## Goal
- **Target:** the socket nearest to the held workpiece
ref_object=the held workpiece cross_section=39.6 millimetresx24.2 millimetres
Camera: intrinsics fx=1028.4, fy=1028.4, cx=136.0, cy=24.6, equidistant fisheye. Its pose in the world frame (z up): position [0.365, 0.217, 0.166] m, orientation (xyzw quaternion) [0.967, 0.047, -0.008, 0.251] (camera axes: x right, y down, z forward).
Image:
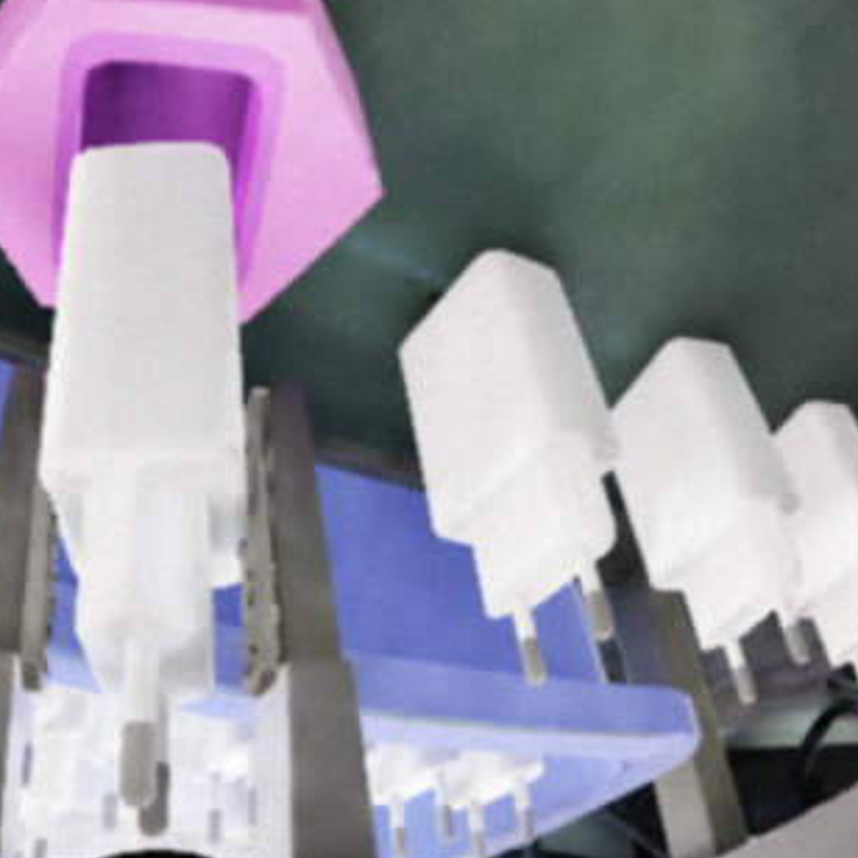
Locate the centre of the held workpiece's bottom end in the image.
[157, 230]
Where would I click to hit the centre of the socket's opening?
[161, 178]
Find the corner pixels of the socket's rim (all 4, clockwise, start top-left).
[81, 55], [268, 72], [229, 283], [67, 268]
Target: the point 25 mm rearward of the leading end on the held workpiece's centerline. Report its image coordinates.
[155, 353]
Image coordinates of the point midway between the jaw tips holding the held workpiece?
[154, 408]
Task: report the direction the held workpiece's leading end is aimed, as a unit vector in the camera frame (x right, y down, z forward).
[0.03, -0.57, 0.82]
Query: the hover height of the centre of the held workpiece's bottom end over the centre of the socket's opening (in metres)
0.006 m
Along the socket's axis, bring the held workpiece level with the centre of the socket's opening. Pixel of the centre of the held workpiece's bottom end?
[158, 205]
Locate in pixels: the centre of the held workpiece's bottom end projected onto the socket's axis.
[160, 203]
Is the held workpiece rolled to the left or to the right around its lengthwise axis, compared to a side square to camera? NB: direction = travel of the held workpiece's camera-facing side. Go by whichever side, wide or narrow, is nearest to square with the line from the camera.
left
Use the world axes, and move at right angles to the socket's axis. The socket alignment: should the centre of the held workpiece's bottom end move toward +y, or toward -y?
+y
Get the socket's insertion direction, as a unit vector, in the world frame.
[0.00, 0.00, -1.00]
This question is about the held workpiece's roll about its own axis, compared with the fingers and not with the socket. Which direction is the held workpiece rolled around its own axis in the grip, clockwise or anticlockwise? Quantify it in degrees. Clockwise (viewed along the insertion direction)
anticlockwise, 8°
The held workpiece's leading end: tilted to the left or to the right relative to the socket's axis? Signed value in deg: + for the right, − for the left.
-1
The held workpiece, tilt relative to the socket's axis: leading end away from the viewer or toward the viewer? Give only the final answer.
toward
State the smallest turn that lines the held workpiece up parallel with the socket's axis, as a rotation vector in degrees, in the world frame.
[-6, -1, 0]
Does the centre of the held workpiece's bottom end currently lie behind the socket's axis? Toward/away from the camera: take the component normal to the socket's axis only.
yes
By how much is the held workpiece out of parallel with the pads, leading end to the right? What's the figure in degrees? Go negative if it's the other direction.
0
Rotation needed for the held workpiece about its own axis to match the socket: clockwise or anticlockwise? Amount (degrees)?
clockwise, 11°
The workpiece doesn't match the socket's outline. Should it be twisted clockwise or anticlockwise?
clockwise
